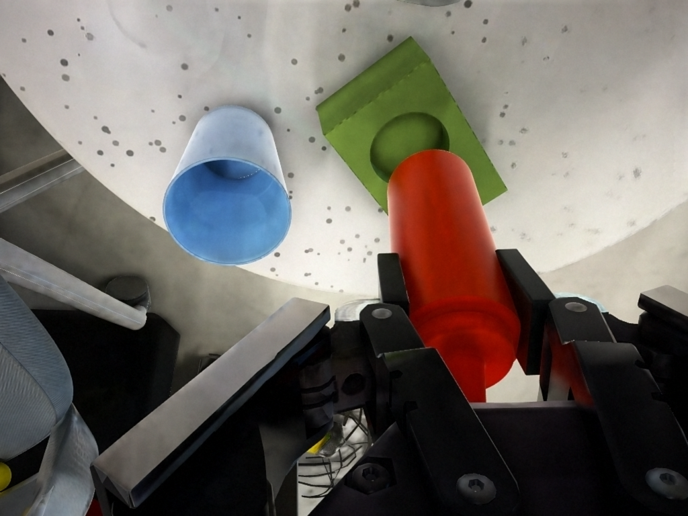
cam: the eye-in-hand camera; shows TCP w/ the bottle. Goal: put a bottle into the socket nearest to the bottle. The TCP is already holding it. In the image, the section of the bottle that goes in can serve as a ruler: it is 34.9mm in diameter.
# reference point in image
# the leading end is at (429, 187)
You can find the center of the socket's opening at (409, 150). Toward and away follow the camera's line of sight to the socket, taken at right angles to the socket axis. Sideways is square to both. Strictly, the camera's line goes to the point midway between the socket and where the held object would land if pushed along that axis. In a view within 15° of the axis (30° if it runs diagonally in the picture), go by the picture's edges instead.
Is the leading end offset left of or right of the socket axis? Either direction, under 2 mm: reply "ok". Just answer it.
ok
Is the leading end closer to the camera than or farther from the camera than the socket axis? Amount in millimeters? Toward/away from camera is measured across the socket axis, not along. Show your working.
Leading end at (429, 187), socket at (409, 150)
Gap along the axis ≈ 29.2 mm
Pushed straight in, it lands at (412, 155)
Its miss has a component of 5.7 px farther from the camera
Scale that way ≈ 1.99 px/mm
Offset = 5.7 / 1.99 = 2.9 mm
=> 2.9 mm farther
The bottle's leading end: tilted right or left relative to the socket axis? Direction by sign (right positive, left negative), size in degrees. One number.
+4
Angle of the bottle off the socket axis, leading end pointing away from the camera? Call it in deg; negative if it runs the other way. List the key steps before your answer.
Leading end at (429, 187)
50 mm back along its center line: (453, 259)
If it were straight, that would be at (468, 262)
The difference has a component of 8.4 px closer to the camera
At about 2.32 px/mm, that's 8.4 / 2.32 = 3.6 mm
Its tail end leans asin(3.6 / 50) = 4° that way, so its leading end points farther from the camera
=> +4
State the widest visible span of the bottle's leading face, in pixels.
87
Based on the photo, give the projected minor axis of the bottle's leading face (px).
74
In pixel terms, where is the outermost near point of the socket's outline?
(392, 117)
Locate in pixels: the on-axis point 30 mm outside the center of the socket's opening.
(426, 183)
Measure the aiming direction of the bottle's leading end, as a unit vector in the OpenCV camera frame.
[-0.02, -0.57, 0.82]
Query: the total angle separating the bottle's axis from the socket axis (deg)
6
